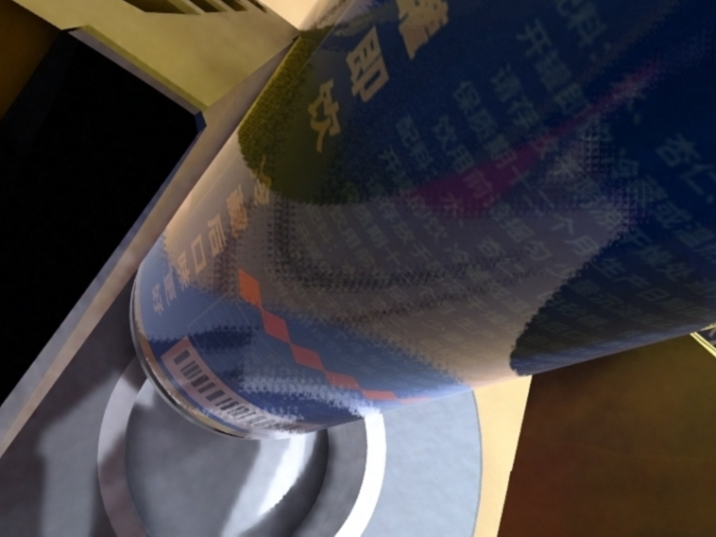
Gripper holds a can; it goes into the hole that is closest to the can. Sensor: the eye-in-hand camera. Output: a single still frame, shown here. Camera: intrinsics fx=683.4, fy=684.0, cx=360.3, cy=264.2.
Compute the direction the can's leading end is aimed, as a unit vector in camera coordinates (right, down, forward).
[-0.49, 0.31, 0.82]

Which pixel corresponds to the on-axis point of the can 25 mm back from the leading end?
(301, 283)

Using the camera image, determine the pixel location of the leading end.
(252, 317)

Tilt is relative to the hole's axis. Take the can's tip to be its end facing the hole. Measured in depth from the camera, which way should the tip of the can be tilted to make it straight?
Away from the camera

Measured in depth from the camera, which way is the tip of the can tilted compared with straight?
Toward the camera

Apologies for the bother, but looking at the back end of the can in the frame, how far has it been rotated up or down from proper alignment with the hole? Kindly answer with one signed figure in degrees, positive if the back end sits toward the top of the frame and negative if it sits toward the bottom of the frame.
+2°

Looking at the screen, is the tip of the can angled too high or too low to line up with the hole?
Too low

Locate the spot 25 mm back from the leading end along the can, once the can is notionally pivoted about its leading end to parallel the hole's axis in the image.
(290, 291)

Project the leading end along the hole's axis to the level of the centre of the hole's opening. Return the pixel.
(240, 326)

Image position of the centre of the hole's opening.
(254, 445)

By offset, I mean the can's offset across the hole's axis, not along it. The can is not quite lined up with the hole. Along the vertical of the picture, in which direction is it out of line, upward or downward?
Upward

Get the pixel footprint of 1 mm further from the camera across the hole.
4.6
